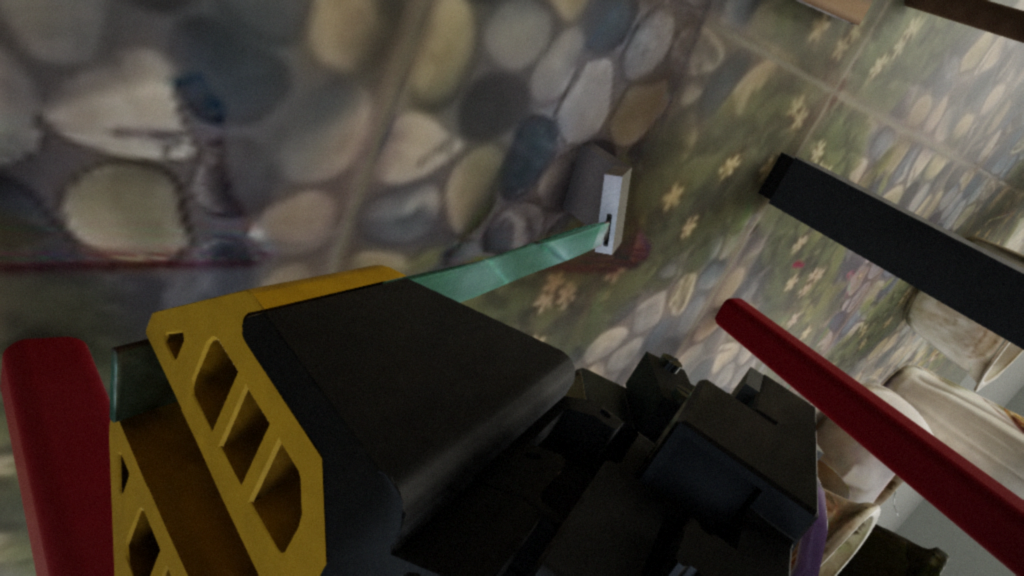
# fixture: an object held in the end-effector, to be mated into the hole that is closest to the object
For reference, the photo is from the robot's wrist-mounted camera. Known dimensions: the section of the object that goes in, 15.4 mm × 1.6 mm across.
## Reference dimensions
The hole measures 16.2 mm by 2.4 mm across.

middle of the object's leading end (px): [604, 233]
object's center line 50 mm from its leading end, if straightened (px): [583, 257]
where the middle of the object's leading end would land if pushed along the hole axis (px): [604, 233]
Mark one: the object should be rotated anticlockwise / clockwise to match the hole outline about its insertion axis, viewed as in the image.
anticlockwise
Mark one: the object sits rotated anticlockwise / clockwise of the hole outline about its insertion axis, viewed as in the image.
clockwise
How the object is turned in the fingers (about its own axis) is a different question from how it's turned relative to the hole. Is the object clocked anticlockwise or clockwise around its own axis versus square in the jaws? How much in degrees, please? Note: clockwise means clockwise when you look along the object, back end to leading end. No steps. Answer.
anticlockwise, 10 degrees
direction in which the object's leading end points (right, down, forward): [0.40, -0.16, 0.90]
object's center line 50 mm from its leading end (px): [576, 242]
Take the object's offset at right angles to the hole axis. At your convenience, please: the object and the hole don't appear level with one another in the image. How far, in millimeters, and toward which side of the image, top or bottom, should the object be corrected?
Toward the top, 2 mm
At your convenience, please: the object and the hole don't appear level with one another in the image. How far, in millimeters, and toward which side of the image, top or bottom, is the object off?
Toward the bottom, 2 mm
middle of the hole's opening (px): [607, 230]
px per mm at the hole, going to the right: 1.8
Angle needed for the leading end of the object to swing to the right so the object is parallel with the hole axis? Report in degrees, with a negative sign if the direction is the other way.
-5
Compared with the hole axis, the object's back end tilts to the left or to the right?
left
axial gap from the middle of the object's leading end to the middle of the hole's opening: 1 mm
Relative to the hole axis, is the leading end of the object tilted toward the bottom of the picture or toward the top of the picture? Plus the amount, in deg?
down, 8 degrees
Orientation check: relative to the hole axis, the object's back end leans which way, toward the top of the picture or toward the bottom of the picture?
up
